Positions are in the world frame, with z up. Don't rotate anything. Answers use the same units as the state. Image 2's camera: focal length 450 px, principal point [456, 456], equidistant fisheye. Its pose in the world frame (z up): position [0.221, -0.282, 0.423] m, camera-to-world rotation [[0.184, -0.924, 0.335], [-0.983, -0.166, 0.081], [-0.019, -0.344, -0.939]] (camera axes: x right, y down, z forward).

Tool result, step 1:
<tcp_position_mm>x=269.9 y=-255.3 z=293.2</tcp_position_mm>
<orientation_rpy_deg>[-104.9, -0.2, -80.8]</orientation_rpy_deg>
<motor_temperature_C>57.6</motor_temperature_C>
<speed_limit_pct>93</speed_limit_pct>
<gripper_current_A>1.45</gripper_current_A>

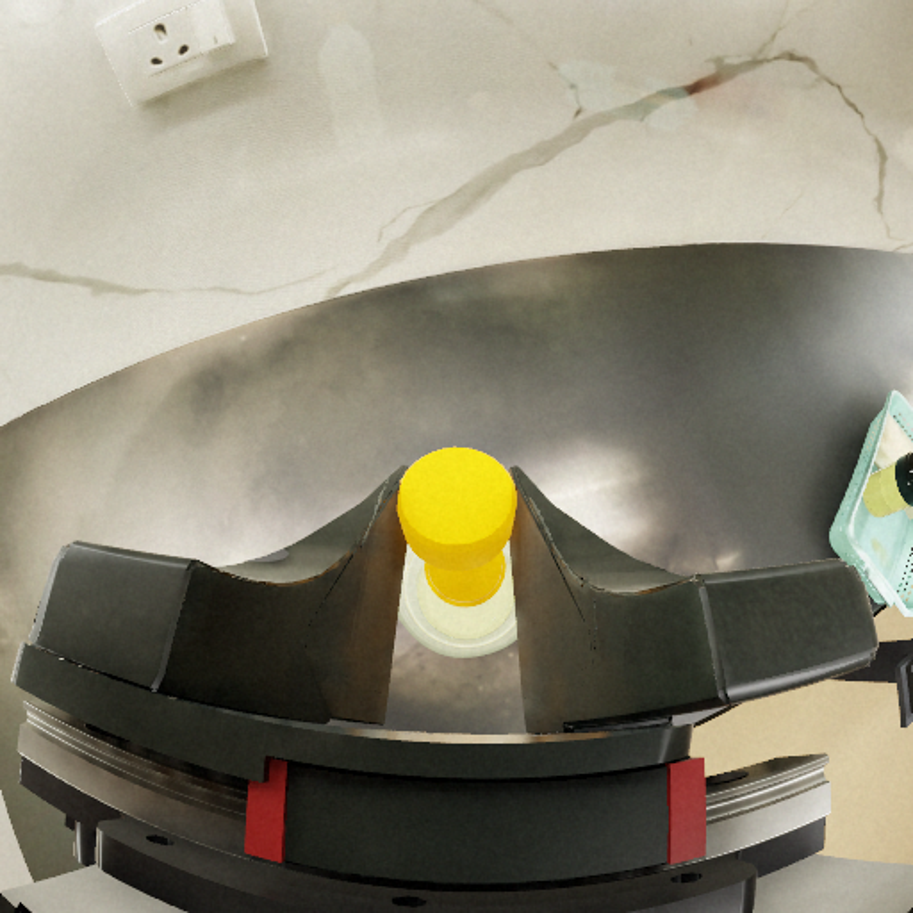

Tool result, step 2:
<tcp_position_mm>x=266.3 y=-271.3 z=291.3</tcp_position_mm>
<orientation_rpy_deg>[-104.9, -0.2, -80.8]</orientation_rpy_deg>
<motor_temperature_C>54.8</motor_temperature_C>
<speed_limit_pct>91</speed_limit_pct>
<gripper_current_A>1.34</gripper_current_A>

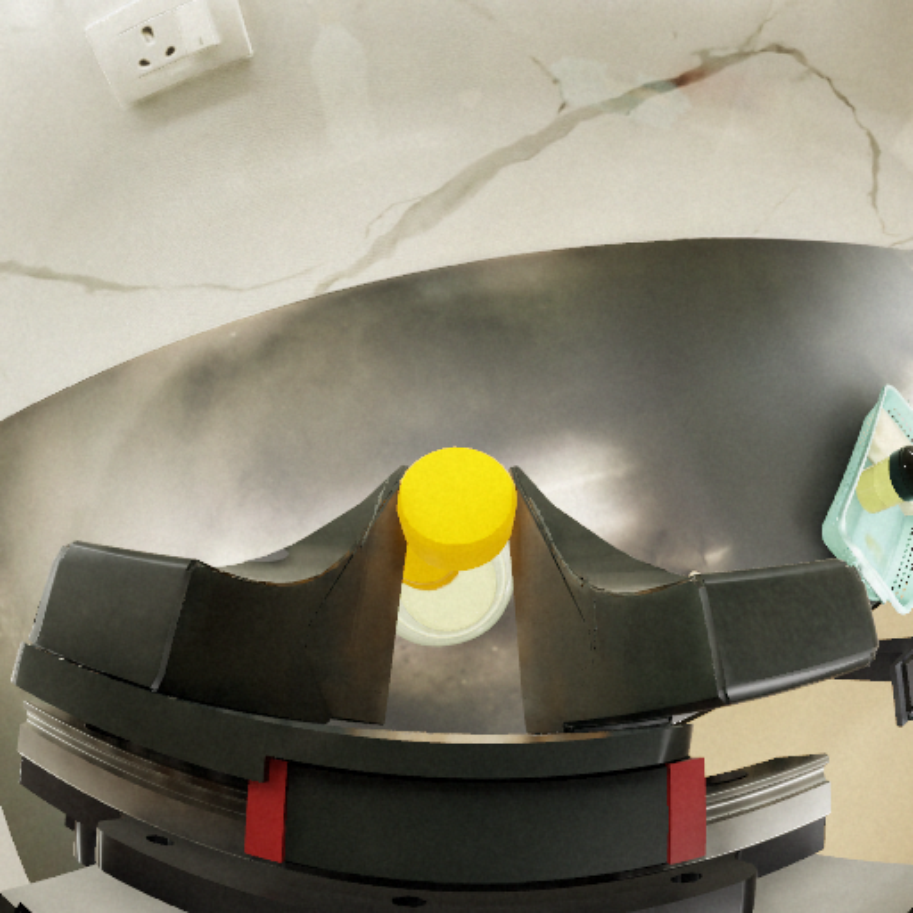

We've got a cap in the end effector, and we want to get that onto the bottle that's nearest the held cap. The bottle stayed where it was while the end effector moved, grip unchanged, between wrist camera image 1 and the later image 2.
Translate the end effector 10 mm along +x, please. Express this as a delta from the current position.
x=10.0 y=0.0 z=0.0
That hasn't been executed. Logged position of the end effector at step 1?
x=269.9 y=-255.3 z=293.2
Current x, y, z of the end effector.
x=266.3 y=-271.3 z=291.3
